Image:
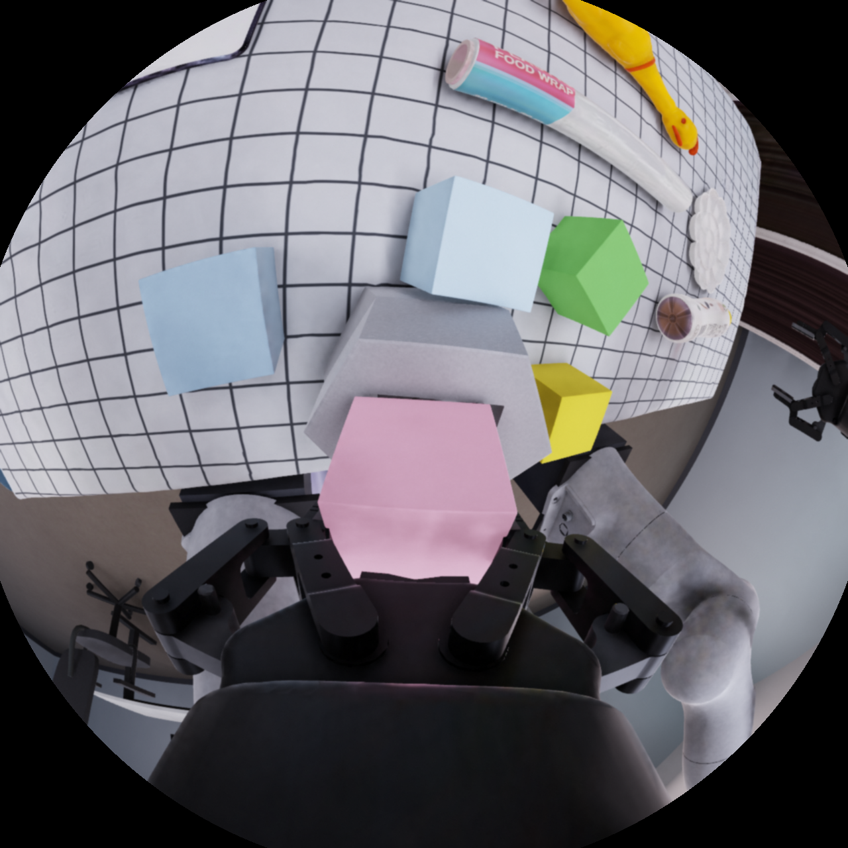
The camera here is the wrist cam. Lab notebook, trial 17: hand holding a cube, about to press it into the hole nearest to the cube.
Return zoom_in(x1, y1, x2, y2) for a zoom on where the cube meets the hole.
zoom_in(240, 320, 560, 640)
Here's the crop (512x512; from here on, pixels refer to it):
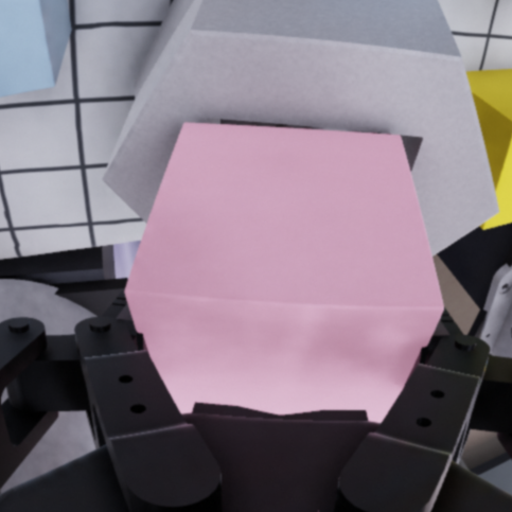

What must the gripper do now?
Swing the cube's rear end 9 deg farther from the camera, pivoting on its leading end. Shift the cube 7 mm right and 5 mm farther from the camera. Then slide it straight in.
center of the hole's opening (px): [305, 199]
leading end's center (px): [287, 210]
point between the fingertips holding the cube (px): [282, 309]
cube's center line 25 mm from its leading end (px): [284, 261]
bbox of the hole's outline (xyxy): [205, 117, 423, 258]
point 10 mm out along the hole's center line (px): [304, 220]
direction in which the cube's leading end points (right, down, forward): [0.02, -0.60, 0.80]
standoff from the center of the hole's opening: 10 mm
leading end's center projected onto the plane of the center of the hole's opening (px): [288, 189]
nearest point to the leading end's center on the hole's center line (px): [304, 219]
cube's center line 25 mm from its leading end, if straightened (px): [283, 269]
